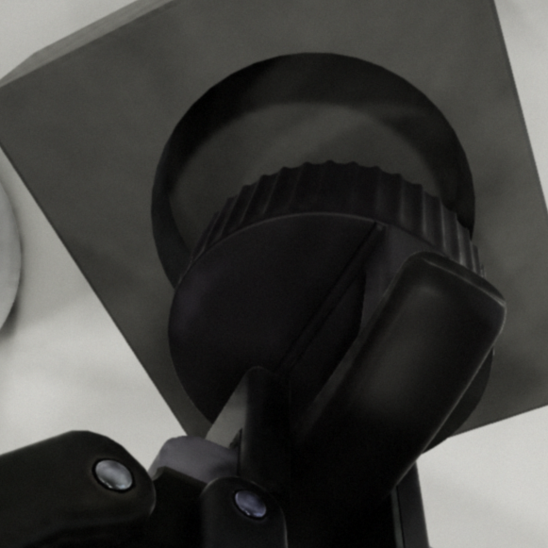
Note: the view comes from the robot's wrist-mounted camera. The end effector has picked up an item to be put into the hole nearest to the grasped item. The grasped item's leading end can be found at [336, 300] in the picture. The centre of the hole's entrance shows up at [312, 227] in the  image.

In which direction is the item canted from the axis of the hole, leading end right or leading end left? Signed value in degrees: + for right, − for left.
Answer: +7.0
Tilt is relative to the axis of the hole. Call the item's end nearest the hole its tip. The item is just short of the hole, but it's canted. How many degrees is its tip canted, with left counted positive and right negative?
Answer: -7.0°
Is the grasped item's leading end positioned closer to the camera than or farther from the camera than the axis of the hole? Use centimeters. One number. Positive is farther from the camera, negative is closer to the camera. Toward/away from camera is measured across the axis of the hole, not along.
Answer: +1.6
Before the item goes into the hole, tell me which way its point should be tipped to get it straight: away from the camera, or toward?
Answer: Away
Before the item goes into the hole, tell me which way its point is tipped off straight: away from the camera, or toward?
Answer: Toward
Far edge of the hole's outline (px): [320, 364]
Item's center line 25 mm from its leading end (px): [325, 368]
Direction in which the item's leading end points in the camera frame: [0.12, -0.68, 0.72]
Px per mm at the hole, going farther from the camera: 4.2
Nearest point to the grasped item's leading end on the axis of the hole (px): [313, 237]
